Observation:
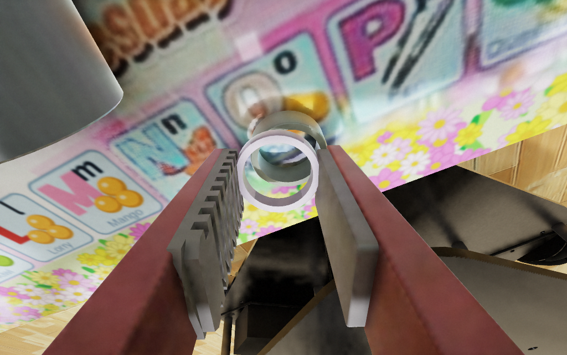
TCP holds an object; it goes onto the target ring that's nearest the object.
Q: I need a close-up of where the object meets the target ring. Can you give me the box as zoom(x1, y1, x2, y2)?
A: zoom(170, 40, 380, 250)
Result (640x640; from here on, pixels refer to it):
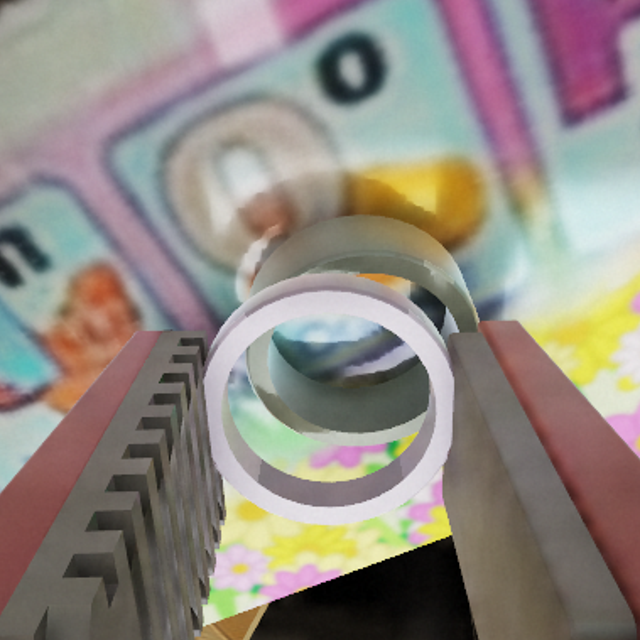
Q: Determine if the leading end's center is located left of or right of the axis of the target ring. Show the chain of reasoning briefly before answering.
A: Leading end at [329, 394], target ring at [364, 359]
Gap along the axis ≈ 5.9 mm
Pushed straight on, it lands at [325, 359]
Its miss has a component of 38.6 px left
Scale that way ≈ 9.77 px/mm
Offset = 38.6 / 9.77 = 4.0 mm
So: Left
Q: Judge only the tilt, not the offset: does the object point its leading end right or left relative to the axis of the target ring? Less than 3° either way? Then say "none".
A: none
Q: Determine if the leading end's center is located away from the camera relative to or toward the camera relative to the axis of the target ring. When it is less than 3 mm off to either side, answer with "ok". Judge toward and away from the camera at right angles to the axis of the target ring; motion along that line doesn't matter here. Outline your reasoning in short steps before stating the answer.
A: Leading end at [329, 394], target ring at [364, 359]
Gap along the axis ≈ 5.9 mm
Pushed straight on, it lands at [325, 359]
Its miss has a component of 5.8 px toward the camera
Scale that way ≈ 7.99 px/mm
Offset = 5.8 / 7.99 = 0.7 mm
So: ok
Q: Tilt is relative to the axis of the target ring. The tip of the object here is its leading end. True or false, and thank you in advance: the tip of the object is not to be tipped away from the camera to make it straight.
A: True
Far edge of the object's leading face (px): [344, 500]
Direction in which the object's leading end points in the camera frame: [-0.02, -0.43, 0.90]
